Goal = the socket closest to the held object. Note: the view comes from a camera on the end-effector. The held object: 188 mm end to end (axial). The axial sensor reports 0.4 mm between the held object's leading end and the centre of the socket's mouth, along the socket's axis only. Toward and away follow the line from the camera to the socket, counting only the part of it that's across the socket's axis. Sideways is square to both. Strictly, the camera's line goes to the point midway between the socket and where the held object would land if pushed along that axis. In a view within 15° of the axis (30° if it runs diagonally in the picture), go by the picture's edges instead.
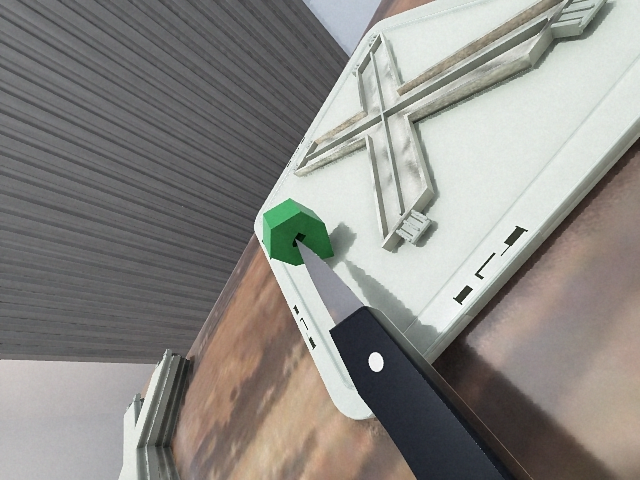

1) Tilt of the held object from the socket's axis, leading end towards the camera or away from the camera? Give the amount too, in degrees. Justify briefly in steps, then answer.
Leading end at (295, 239)
50 mm back along its center line: (330, 290)
If it were straight, that would be at (329, 292)
The difference has a component of 0.7 px towards the camera
At about 1.37 px/mm, that's 0.7 / 1.37 = 0.5 mm
Its rear end leans asin(0.5 / 50) = 1° that way, so its leading end points away from the camera
So: 1° away

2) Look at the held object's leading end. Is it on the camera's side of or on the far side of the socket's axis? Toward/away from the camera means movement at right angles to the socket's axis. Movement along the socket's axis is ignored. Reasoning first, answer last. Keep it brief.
Leading end at (295, 239), socket at (297, 240)
Gap along the axis ≈ 0.4 mm
Pushed straight in, it lands at (295, 238)
Its miss has a component of 3.0 px towards the camera
Scale that way ≈ 1.27 px/mm
Offset = 3.0 / 1.27 = 2.4 mm
So: Camera's side

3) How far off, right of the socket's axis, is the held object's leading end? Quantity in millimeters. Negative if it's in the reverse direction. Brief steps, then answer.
Leading end at (295, 239), socket at (297, 240)
Gap along the axis ≈ 0.4 mm
Pushed straight in, it lands at (295, 238)
Its miss has a component of 1.0 px left
Scale that way ≈ 1.59 px/mm
Offset = 1.0 / 1.59 = 0.6 mm
So: -0.6

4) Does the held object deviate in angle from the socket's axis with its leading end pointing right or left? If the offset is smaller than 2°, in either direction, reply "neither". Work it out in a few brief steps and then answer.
Leading end at (295, 239)
50 mm back along its center line: (330, 290)
If it were straight, that would be at (329, 292)
The difference has a component of 1.6 px right
At about 2.14 px/mm, that's 1.6 / 2.14 = 0.7 mm
Its rear end leans asin(0.7 / 50) = 1° that way, so its leading end points left
So: neither
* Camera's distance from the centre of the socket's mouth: 15.5 cm
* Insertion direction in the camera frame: [-0.40, -0.50, 0.77]
